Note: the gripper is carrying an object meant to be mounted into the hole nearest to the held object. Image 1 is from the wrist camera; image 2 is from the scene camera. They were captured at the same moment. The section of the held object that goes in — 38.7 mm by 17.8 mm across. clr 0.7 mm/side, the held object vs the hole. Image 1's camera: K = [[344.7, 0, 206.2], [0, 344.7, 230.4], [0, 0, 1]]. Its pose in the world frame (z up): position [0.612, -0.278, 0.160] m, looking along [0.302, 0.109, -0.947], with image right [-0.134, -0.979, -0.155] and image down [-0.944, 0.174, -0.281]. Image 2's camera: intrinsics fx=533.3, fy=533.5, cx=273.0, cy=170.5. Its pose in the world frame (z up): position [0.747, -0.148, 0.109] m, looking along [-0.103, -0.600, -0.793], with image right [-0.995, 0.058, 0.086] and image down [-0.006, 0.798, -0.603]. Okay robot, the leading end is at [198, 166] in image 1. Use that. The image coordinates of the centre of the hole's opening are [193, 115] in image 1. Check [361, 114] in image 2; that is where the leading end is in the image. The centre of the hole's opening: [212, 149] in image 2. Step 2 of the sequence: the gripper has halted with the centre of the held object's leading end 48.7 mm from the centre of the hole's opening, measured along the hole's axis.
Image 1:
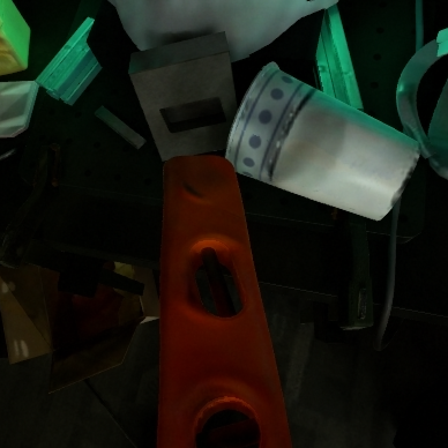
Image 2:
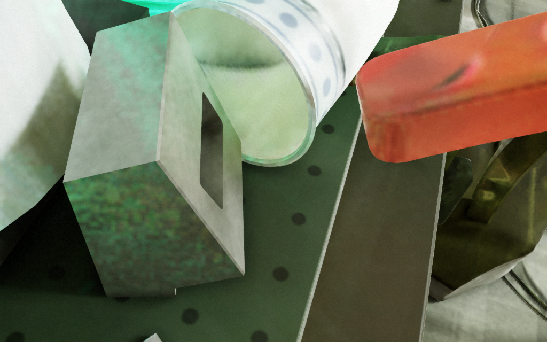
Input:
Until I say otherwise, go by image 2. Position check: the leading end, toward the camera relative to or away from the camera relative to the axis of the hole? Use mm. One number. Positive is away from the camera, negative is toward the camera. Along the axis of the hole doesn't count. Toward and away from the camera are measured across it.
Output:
1
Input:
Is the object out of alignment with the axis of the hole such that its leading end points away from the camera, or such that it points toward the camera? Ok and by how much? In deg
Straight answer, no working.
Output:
toward, 0.2°
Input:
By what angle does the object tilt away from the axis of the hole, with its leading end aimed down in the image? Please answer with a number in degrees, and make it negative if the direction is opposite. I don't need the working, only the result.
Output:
0.5
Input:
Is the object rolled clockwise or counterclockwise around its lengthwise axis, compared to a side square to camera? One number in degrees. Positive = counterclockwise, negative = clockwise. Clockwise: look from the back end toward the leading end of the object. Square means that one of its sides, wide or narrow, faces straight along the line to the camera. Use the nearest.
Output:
35.1
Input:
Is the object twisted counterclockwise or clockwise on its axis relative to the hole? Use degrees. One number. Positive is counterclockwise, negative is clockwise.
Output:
-13.2
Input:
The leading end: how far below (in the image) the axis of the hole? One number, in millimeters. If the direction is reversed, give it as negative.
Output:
0
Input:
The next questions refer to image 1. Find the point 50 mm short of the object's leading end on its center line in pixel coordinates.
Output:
[205, 238]
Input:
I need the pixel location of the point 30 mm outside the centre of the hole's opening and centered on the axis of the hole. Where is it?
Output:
[195, 145]
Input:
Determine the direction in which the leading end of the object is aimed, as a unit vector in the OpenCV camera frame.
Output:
[-0.08, -0.78, 0.62]
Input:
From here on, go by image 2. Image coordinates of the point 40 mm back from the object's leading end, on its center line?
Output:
[495, 81]
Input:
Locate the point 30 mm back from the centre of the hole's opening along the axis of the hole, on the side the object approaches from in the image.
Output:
[302, 129]
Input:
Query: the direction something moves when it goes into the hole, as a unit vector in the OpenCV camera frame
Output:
[-0.96, 0.21, 0.19]
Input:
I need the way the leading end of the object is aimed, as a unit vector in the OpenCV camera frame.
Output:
[-0.96, 0.22, 0.18]
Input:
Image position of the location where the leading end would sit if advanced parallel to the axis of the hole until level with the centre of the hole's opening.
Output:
[212, 148]
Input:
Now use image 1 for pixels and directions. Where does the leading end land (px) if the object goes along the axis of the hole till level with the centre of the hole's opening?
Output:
[194, 115]
